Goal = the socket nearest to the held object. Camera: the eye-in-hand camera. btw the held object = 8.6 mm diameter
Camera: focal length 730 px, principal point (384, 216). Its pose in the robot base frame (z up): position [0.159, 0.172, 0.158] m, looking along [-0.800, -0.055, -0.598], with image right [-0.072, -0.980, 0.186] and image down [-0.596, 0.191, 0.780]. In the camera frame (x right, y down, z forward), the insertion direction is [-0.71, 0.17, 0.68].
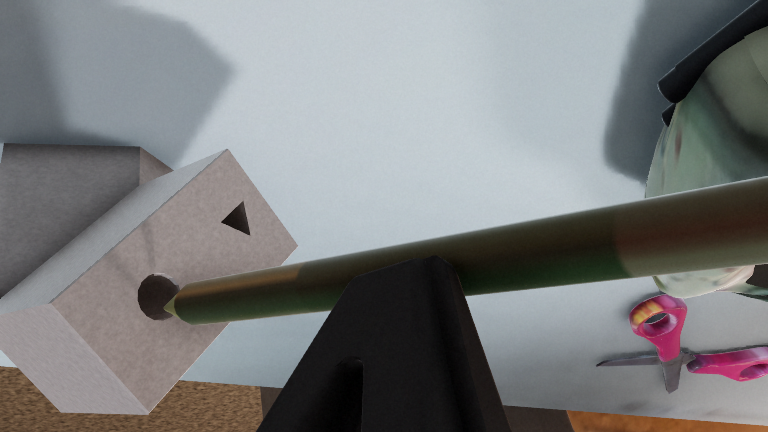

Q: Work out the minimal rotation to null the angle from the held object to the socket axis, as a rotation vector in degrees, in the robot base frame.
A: [0, 1, 1]
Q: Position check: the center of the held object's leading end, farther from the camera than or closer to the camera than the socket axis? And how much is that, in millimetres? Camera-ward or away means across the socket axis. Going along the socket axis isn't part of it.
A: Closer, 0.6 mm
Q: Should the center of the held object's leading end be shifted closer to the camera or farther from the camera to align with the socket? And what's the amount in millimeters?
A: Farther, 0.6 mm
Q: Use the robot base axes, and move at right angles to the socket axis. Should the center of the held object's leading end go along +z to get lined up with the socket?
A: No
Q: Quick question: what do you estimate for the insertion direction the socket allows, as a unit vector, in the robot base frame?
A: [-0.60, 0.69, -0.41]
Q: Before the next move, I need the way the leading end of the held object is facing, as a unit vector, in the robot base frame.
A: [-0.59, 0.70, -0.41]
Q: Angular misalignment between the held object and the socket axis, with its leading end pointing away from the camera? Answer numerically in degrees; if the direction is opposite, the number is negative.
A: -1
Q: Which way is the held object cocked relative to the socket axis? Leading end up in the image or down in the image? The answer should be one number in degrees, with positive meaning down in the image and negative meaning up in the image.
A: -1
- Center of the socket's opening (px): (159, 296)
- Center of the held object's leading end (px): (165, 308)
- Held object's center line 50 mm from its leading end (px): (322, 285)
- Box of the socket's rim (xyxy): [137, 272, 181, 320]
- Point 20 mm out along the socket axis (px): (211, 286)
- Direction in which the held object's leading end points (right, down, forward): [-0.72, 0.16, 0.68]
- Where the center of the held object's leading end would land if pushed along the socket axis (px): (159, 309)
